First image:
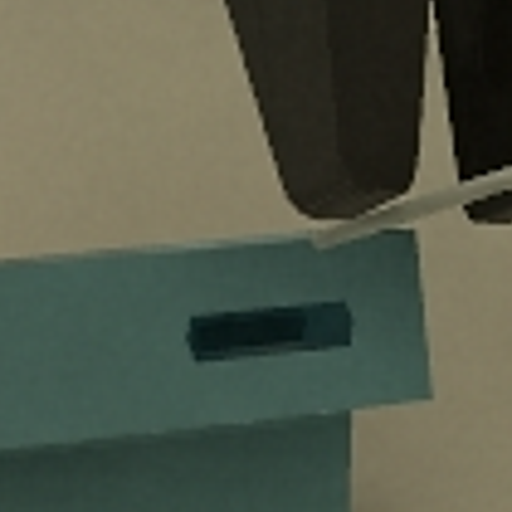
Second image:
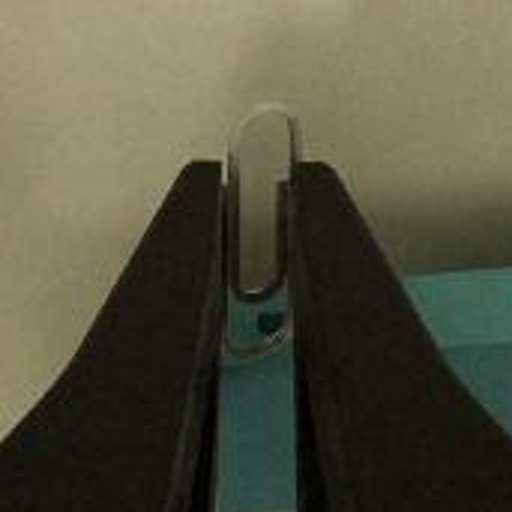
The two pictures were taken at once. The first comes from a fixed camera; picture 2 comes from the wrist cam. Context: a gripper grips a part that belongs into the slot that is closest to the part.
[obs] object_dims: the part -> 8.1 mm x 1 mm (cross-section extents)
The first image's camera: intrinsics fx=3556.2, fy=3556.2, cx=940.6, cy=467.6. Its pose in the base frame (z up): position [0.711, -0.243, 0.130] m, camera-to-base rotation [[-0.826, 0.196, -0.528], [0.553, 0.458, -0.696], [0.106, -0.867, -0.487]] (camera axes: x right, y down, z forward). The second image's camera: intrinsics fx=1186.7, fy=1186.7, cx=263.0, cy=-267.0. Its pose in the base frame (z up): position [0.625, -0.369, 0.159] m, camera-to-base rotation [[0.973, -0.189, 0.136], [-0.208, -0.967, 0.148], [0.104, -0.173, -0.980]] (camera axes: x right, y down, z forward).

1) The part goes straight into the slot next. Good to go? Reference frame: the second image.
No. Swing the part's tail end 5° further from the camera, pivoting on its leading end. Twist it 12° clockwise, as seen from its tail end. Shift the part 0.46 cm to the right and 0.61 cm further from the camera. Then slide it straight in.

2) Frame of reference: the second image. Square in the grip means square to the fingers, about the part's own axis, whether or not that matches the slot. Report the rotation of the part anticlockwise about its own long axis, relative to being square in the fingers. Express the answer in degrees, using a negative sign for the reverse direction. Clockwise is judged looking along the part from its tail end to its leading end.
18
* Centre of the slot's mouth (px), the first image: (271, 331)
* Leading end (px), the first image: (358, 228)
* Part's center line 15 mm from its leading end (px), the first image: (432, 203)
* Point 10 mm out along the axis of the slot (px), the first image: (316, 336)
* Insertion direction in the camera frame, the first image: [-0.42, -0.06, 0.91]
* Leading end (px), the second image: (257, 357)
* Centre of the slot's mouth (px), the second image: (304, 320)
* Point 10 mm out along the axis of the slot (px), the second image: (305, 235)
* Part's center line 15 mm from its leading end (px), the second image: (258, 232)
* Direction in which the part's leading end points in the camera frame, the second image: [-0.01, 0.93, 0.35]
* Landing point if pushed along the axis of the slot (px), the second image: (257, 367)
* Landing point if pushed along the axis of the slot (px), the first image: (353, 228)
